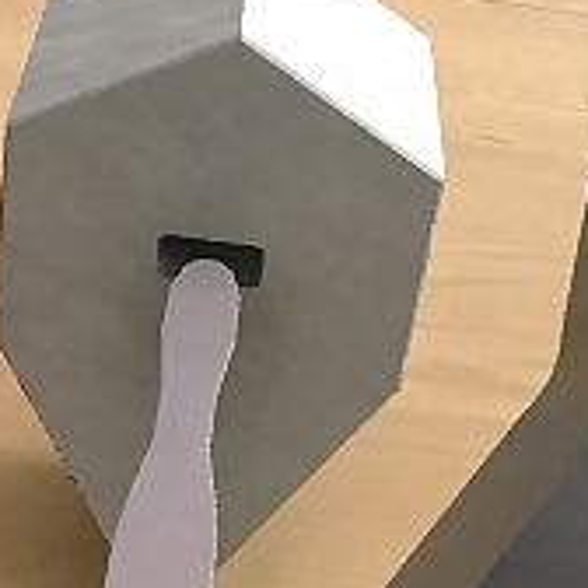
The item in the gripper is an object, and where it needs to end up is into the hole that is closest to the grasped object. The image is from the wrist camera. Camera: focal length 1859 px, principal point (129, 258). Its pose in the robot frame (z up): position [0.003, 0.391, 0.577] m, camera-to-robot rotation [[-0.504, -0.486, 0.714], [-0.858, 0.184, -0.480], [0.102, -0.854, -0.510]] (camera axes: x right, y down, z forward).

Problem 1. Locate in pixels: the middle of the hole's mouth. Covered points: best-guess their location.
(209, 261)
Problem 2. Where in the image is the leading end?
(209, 261)
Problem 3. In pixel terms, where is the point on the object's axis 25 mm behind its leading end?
(189, 389)
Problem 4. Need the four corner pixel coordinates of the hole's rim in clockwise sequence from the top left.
(157, 233), (267, 247), (260, 290), (152, 275)
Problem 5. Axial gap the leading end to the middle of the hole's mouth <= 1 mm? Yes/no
No
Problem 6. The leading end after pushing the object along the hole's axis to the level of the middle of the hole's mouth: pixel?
(212, 233)
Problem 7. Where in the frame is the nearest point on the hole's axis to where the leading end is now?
(206, 290)
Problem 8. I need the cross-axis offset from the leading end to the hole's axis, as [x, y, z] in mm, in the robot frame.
[0.0, -0.1, -3.8]
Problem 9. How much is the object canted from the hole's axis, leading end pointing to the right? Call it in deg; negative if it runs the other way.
+1
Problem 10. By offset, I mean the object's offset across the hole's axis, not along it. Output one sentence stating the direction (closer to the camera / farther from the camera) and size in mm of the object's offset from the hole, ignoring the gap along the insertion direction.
The object is 3.8 mm closer to the camera.
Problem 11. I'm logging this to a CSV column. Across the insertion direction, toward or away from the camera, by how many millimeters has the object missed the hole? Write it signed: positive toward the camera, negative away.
3.8
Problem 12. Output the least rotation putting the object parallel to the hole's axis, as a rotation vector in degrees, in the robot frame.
[1, 1, 1]
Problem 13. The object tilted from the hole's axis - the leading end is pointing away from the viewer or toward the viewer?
Toward
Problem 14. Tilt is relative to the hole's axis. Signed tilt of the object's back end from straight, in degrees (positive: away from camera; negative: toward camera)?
+2°
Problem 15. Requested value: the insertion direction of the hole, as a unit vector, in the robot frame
[0.81, -0.58, 0.00]
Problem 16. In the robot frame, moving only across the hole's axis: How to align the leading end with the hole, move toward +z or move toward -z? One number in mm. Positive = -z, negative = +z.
+3.8
